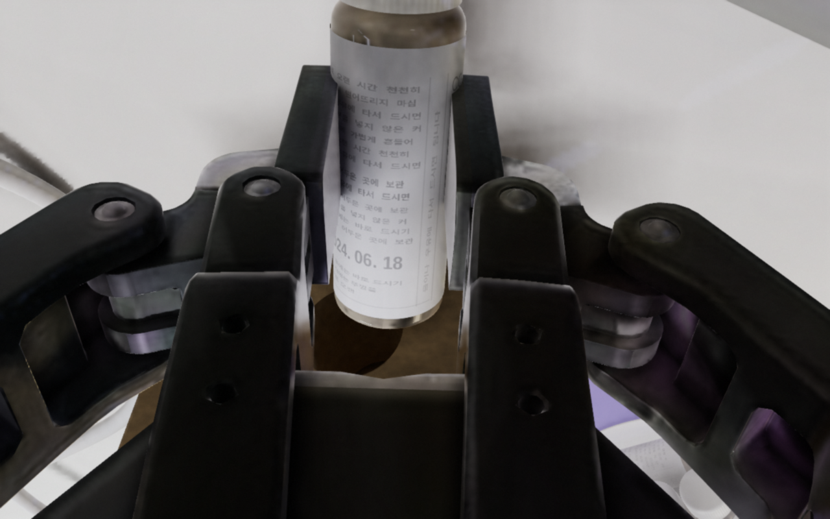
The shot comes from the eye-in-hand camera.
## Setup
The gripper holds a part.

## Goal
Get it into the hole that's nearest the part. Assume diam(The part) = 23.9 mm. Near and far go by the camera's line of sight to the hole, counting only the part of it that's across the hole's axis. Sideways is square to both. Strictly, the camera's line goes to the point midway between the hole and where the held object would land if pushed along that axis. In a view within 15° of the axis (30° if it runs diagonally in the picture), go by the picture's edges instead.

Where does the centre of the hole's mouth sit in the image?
(351, 330)

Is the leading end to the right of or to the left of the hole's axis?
Right

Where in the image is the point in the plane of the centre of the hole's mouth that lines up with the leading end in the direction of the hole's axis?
(402, 337)

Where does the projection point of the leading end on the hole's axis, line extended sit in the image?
(333, 291)

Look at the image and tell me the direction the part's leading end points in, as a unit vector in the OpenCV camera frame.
[-0.05, 0.83, 0.55]

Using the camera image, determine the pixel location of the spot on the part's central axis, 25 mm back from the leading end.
(392, 198)

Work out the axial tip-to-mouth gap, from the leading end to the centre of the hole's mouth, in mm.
16.8

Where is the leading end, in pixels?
(388, 299)

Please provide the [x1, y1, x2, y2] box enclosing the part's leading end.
[335, 269, 441, 332]

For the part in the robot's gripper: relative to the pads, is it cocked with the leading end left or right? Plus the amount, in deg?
0 degrees

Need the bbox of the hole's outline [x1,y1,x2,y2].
[299, 286, 403, 377]

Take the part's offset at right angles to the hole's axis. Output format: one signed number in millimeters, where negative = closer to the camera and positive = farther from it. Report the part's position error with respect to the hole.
-7.6

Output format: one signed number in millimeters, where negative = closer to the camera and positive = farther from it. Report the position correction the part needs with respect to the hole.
7.6

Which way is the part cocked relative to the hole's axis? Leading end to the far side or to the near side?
Near side

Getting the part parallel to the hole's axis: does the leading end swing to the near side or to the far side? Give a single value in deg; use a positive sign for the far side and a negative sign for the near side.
15

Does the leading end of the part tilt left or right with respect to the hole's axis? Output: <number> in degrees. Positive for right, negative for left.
-18

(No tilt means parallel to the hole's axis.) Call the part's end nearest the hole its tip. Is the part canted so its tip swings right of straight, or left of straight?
Left
